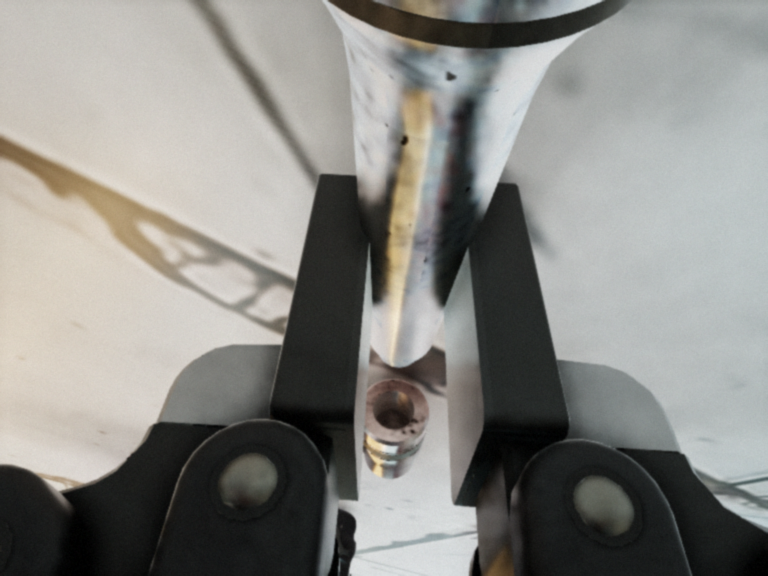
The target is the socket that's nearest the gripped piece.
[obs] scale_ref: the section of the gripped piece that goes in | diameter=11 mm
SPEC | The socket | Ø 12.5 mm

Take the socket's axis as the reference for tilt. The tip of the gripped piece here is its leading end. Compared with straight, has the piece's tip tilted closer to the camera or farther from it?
Farther from the camera.

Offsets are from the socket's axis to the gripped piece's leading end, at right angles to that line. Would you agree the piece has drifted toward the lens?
No

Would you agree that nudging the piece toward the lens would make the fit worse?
No
